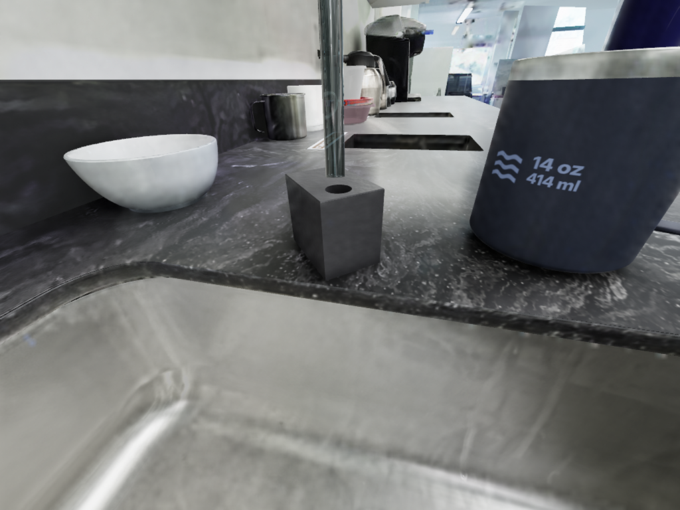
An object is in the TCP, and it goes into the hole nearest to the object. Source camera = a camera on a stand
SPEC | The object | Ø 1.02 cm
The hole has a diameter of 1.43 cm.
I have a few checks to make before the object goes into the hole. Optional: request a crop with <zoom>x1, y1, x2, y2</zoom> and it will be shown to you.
<zoom>280, 90, 410, 220</zoom>
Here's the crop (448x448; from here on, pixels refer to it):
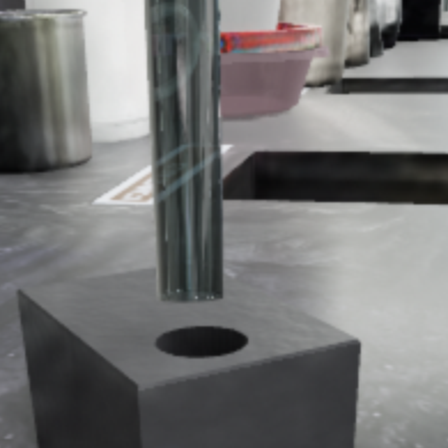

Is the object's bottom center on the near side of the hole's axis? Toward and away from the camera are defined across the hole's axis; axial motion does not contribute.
no

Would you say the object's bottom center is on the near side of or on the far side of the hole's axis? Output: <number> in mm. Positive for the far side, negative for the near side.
2.4

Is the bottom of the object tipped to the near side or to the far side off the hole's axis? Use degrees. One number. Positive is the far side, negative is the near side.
-7.7

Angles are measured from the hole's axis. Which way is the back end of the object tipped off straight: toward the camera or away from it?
The back end is tipped away from the camera.

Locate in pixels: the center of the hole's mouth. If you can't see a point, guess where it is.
(201, 341)

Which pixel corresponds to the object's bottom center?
(190, 297)

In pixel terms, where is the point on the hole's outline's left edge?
(154, 342)

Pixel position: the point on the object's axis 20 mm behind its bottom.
(186, 152)

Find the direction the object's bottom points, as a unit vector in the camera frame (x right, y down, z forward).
[0.02, 0.90, 0.43]

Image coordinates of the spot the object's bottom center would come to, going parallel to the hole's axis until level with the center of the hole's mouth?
(191, 336)

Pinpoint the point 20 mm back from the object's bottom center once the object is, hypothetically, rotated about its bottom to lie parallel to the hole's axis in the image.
(185, 154)
